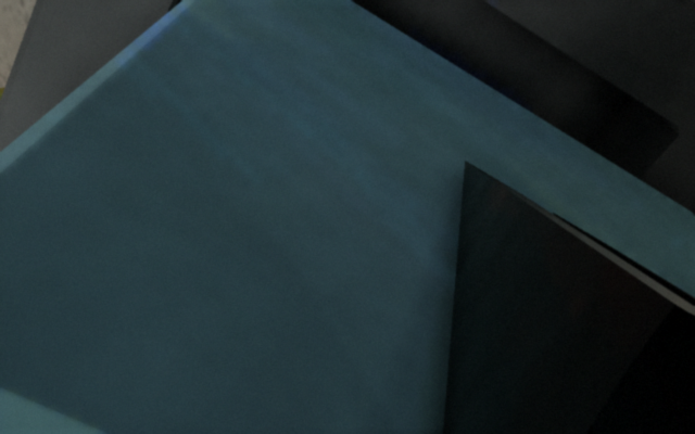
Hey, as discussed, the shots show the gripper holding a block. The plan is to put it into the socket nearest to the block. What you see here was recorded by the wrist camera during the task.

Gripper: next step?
Tilt the block's back end 5.7° right and 2.3° away from the camera, pivoting on its leading end. Move the block 4.3 mm towards the camera. Then guide it straight in.

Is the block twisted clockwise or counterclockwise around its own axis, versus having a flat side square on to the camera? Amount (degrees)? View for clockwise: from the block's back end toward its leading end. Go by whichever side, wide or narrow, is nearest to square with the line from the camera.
27.0° clockwise

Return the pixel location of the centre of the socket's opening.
[351, 205]

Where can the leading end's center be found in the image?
[357, 268]

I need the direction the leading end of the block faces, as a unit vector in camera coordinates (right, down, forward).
[0.06, -0.50, 0.86]

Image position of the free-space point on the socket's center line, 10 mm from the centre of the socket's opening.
[356, 249]

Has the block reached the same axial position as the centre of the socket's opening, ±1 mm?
No

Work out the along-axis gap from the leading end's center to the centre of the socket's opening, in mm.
8.0

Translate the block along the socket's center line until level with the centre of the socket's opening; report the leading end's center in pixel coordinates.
[353, 232]
